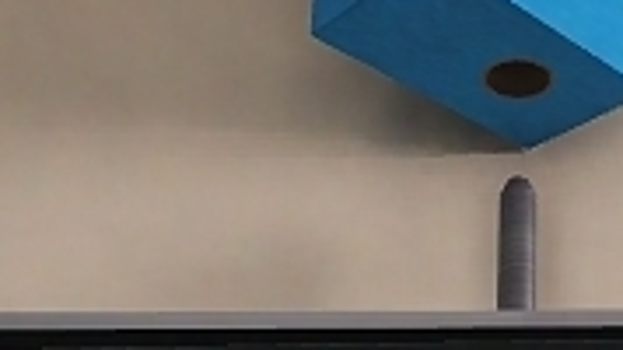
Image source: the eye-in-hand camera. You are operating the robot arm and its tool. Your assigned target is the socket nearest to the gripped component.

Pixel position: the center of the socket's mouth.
(518, 79)

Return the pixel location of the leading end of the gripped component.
(518, 182)

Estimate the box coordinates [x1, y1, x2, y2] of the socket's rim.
[486, 61, 549, 96]

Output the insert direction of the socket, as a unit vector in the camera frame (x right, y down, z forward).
[0.00, -0.94, 0.33]

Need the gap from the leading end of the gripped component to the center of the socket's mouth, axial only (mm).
22.9 mm

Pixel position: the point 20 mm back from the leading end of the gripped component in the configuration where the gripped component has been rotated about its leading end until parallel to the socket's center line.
(517, 270)

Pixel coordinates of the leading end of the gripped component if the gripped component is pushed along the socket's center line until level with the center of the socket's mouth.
(519, 86)

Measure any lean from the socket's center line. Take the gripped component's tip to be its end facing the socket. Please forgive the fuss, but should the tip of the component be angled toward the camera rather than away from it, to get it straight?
Yes

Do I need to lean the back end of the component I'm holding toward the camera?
No.
